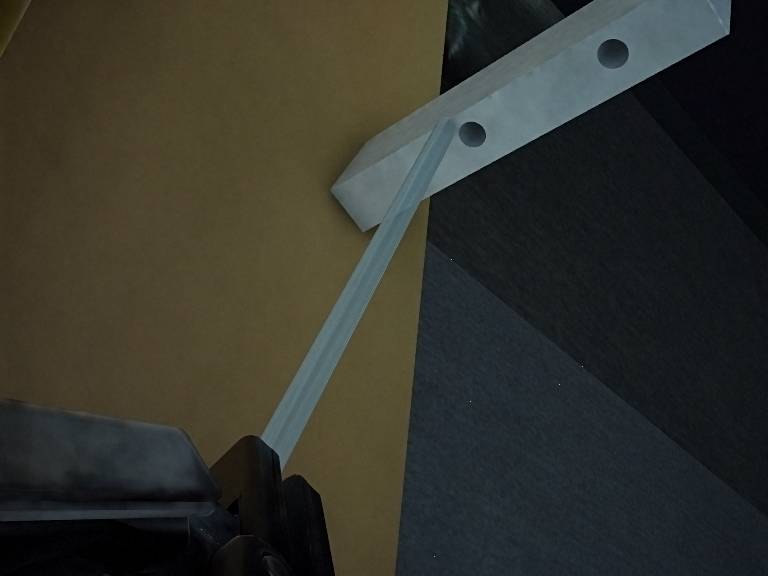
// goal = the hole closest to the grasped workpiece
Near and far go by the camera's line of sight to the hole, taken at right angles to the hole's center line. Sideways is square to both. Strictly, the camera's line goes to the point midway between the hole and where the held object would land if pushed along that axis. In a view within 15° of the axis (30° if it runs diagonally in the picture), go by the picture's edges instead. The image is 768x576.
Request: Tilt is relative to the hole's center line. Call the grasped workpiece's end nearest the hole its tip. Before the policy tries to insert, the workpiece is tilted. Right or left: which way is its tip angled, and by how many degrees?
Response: Left, 1.8 degrees
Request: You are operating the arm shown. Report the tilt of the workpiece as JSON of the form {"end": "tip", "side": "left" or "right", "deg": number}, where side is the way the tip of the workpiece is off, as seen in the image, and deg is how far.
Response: {"end": "tip", "side": "left", "deg": 1.8}
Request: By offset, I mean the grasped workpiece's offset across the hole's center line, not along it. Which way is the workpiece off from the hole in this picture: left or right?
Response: left
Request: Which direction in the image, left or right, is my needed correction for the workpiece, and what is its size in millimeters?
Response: Right, 7.5 mm
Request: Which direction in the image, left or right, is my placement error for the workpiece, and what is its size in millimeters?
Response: Left, 7.5 mm
